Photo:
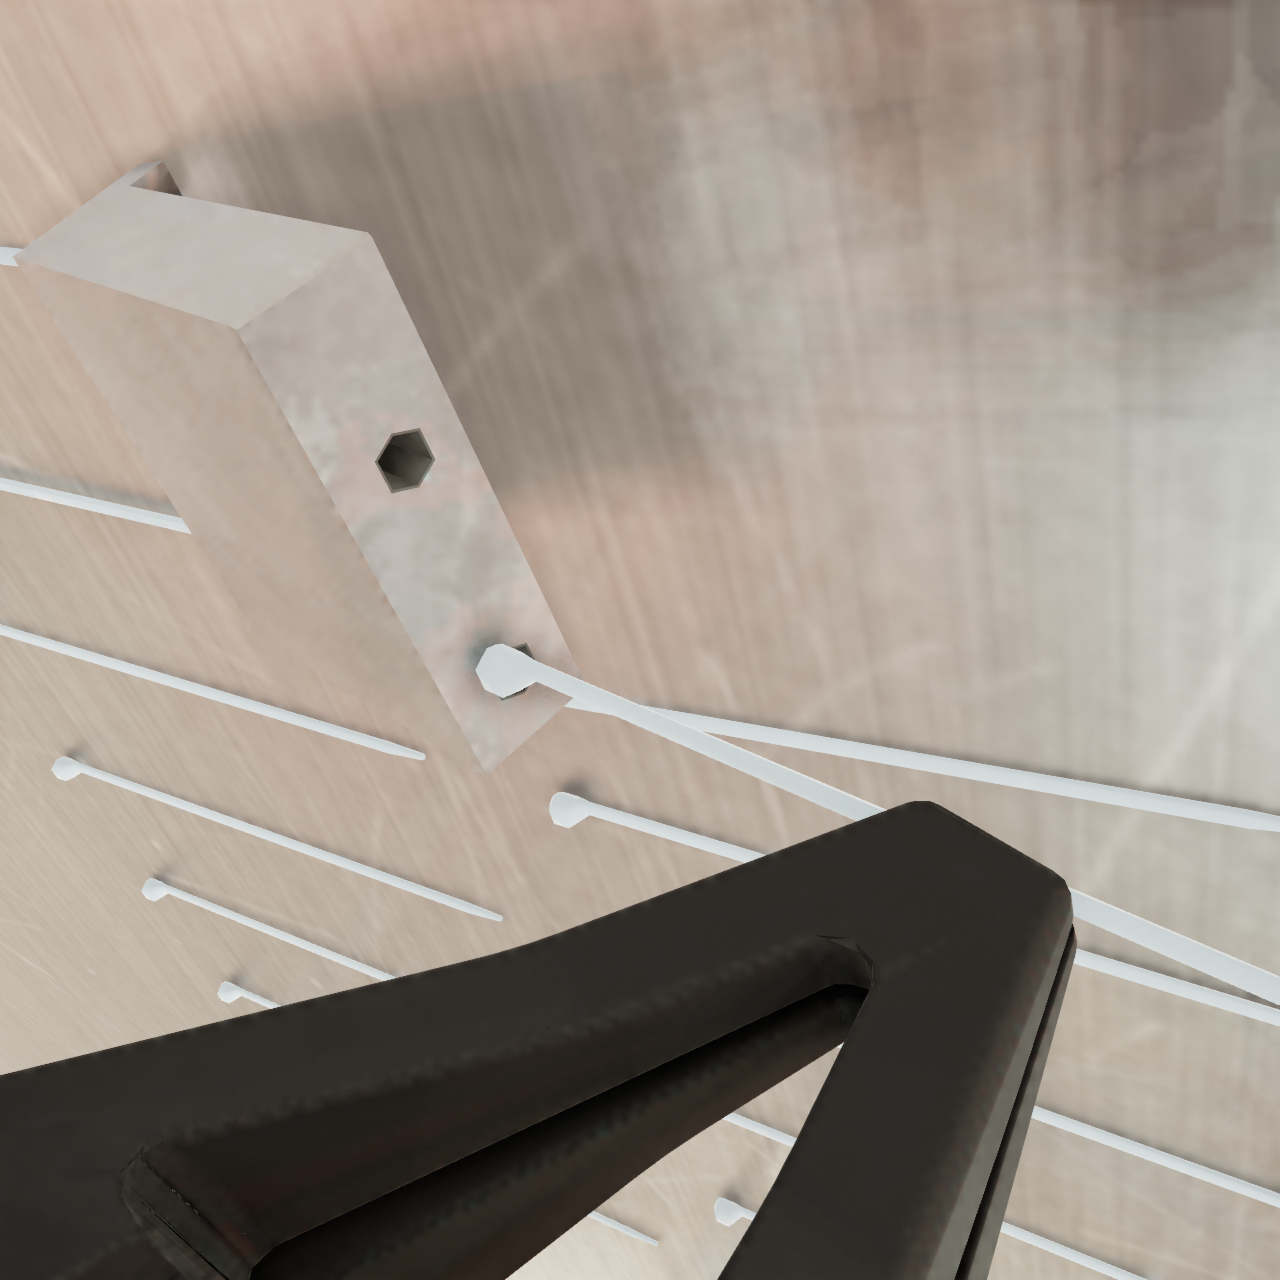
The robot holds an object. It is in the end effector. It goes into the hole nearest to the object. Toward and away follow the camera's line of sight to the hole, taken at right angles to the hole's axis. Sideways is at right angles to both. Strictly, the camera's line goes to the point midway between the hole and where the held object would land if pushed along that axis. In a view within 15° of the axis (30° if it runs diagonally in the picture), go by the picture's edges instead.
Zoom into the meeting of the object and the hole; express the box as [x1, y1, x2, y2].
[430, 540, 780, 890]
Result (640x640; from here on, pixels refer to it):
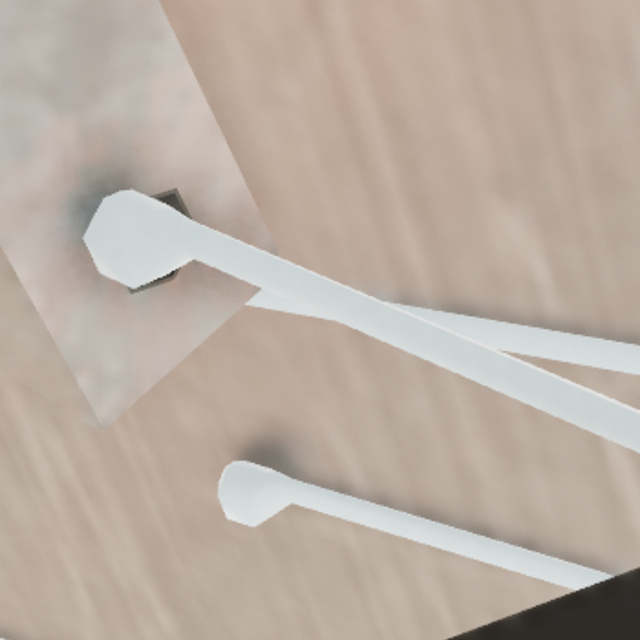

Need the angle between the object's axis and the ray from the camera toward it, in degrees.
48°

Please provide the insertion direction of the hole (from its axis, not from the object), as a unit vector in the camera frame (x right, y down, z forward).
[-0.65, -0.29, 0.70]

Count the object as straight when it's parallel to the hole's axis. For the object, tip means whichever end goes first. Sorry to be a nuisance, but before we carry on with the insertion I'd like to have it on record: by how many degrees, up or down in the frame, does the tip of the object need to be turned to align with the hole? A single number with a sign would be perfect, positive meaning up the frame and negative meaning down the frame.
+3°

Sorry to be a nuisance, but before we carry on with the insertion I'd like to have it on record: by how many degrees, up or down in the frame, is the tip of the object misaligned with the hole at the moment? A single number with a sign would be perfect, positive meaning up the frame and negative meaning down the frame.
-3°

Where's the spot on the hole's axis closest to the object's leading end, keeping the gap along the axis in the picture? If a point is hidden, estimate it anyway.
(160, 244)

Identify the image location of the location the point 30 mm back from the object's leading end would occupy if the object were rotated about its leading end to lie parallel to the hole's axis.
(483, 426)

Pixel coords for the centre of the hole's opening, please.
(153, 241)

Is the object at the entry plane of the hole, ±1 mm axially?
yes

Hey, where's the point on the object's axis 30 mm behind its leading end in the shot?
(540, 417)

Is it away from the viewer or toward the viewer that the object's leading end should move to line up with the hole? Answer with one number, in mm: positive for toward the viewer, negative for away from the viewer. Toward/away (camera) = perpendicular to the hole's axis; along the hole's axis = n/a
-4.4

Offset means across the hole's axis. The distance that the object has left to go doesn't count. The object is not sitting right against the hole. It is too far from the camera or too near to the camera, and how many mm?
Too near to the camera, by 4.4 mm.

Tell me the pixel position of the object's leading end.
(100, 224)

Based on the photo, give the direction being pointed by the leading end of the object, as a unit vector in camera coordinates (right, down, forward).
[-0.74, -0.29, 0.60]

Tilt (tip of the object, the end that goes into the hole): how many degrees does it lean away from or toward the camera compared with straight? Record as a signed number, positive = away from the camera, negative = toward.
-7°

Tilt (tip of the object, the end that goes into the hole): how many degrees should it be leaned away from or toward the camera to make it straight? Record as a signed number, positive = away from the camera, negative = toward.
7°
